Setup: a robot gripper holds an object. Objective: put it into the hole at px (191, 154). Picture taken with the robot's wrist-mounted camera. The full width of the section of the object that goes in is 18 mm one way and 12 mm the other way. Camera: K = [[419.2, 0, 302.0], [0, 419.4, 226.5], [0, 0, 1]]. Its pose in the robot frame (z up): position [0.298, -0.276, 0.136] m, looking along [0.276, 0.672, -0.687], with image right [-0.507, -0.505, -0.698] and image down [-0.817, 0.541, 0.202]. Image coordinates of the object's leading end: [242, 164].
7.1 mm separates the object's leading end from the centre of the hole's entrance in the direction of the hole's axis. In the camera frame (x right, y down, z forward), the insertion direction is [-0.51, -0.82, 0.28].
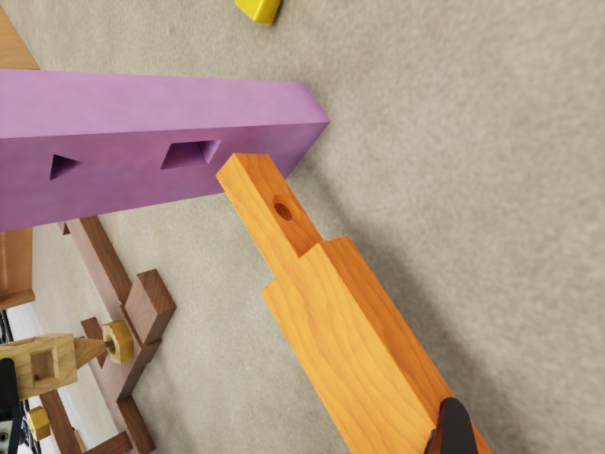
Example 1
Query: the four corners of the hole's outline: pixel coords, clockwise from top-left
[171, 143], [222, 139], [208, 163], [159, 169]

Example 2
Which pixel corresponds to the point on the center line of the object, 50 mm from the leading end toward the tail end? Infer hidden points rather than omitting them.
[315, 283]

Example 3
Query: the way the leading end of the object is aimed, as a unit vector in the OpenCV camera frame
[-0.52, -0.81, 0.27]

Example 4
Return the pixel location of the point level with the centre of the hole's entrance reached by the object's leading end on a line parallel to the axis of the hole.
[233, 149]

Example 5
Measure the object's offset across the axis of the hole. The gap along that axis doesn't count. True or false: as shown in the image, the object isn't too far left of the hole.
True

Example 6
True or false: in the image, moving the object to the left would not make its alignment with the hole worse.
True

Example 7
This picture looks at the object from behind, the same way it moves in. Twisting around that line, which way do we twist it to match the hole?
Counterclockwise.

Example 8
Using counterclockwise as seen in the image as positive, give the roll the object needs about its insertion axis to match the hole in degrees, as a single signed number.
11

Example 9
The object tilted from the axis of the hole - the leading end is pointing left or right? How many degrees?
left, 1 degree

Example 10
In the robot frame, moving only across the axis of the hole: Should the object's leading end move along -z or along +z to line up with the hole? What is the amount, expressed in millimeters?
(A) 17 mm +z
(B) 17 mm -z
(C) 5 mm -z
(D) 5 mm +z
A

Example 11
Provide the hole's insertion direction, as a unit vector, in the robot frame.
[1.00, 0.00, 0.00]

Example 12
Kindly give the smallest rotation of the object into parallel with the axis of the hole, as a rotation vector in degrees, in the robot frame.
[0, 1, 0]

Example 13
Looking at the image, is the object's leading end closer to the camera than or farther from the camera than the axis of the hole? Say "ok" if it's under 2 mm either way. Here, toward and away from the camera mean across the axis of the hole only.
farther

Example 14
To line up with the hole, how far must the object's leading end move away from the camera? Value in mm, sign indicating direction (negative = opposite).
-10

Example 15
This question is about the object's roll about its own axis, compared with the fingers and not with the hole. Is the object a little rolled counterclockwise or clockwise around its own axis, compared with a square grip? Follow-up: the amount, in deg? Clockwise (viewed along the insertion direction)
clockwise, 11 degrees

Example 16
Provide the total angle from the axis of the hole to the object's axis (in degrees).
1 degree
